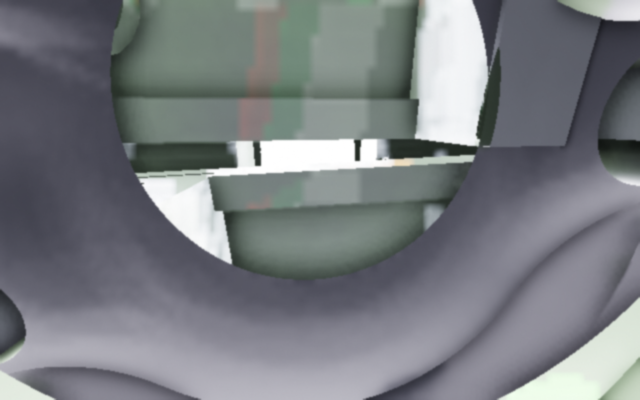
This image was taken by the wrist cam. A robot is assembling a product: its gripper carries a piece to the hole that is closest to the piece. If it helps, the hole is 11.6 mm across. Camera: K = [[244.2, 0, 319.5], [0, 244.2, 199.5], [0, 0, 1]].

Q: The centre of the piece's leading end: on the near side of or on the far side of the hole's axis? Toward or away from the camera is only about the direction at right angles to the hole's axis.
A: near side
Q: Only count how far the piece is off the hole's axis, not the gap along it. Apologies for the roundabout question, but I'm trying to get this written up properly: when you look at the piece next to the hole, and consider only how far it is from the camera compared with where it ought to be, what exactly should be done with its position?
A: Move it farther from the camera
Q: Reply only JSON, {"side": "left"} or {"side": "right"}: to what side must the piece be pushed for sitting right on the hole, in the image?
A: {"side": "right"}
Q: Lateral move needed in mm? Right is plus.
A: 9.2 mm
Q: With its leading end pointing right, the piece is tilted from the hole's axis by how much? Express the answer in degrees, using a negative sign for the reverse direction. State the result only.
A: 0
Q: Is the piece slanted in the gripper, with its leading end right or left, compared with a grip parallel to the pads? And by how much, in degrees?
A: 0°
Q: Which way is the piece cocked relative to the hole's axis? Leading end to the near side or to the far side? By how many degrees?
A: 9° to the near side
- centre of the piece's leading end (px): (305, 141)
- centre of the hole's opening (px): (321, 140)
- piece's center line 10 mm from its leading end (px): (306, 155)
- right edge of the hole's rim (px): (331, 140)
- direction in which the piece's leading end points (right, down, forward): [-0.07, -0.90, 0.42]
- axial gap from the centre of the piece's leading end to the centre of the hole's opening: 4.1 mm
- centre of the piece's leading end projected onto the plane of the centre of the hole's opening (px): (305, 136)
